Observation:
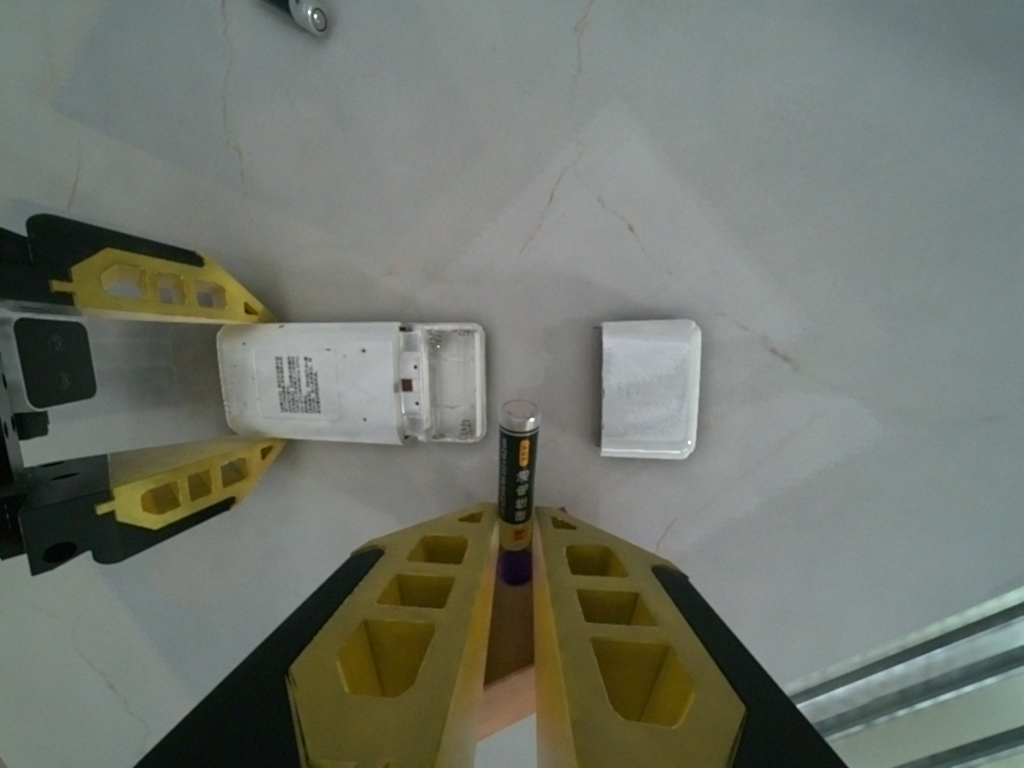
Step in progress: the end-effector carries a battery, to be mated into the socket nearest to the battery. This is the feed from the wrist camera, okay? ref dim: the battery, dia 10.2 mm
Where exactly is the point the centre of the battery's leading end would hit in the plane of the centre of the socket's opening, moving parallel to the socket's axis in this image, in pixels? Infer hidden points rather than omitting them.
(517, 571)
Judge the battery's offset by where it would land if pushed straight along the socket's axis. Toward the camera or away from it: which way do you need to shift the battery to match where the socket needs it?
Away
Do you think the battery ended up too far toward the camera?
Yes
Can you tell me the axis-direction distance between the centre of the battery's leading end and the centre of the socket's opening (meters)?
0.0163 m
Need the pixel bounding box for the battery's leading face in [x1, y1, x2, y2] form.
[497, 525, 530, 554]
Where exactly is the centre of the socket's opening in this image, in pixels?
(516, 565)
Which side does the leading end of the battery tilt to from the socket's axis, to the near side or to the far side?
Near side
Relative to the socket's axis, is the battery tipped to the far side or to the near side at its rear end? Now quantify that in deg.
Far side, 4°
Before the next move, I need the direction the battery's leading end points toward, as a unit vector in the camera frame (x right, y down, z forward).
[-0.03, 0.92, 0.40]
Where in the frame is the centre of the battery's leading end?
(513, 538)
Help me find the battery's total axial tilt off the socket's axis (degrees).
8°
